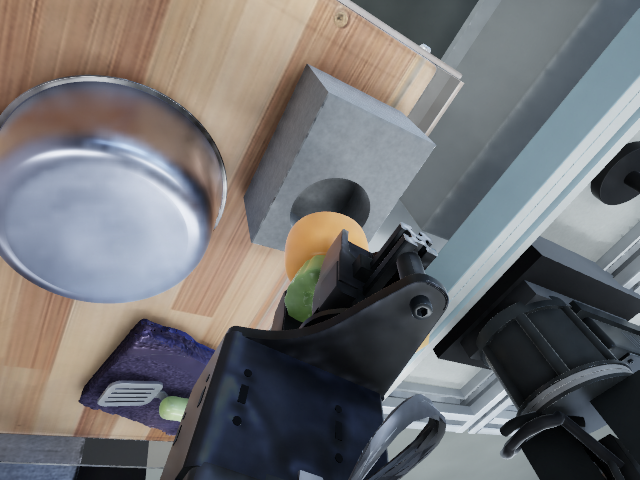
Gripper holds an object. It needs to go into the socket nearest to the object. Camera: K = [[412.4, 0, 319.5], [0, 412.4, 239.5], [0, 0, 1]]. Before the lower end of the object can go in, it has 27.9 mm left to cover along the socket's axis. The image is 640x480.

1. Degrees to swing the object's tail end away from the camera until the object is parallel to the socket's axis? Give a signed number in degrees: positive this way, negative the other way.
10.8
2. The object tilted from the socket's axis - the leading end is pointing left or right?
right
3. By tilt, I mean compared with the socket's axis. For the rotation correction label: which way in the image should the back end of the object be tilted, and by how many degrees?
Right, 10.9°
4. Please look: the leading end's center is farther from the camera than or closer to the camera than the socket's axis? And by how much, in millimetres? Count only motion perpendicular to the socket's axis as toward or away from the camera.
closer, 5.2 mm
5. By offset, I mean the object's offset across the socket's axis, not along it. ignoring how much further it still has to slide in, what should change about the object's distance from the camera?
make it farther
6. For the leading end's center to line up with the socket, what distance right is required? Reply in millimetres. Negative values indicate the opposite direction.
8.0
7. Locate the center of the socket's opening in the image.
[330, 213]
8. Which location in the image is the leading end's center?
[326, 245]
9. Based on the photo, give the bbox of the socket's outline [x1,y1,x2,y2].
[290, 178, 370, 246]
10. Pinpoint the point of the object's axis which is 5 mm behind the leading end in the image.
[326, 250]
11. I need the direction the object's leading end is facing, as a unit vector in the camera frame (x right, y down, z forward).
[0.01, -0.52, 0.85]
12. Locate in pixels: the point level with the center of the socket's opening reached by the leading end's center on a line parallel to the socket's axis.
[313, 212]
